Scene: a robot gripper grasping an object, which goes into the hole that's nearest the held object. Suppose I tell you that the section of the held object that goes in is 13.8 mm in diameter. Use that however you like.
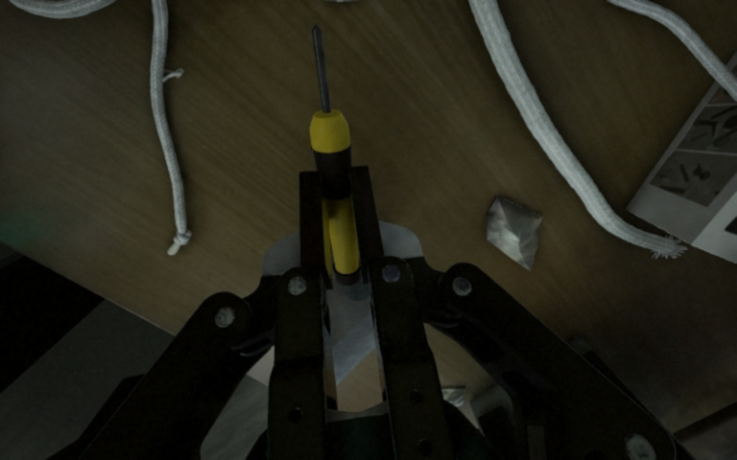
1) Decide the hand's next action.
Tilt the object's tail end 6 degrees left and 11 degrees closer to the camera, pivoting on its leading end. Shift the object 4 mm right and 2 mm closer to the camera. Then slide it straight in.
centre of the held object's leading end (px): (348, 278)
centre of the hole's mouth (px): (359, 287)
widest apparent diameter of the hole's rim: 30 px
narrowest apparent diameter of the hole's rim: 26 px
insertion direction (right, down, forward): [0.10, 0.62, 0.78]
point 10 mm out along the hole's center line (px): (356, 277)
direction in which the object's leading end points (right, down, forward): [0.05, 0.78, 0.63]
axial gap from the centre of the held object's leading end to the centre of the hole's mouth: 7 mm
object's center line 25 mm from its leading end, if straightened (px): (339, 249)
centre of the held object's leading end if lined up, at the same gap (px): (357, 280)
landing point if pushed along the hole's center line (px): (351, 285)
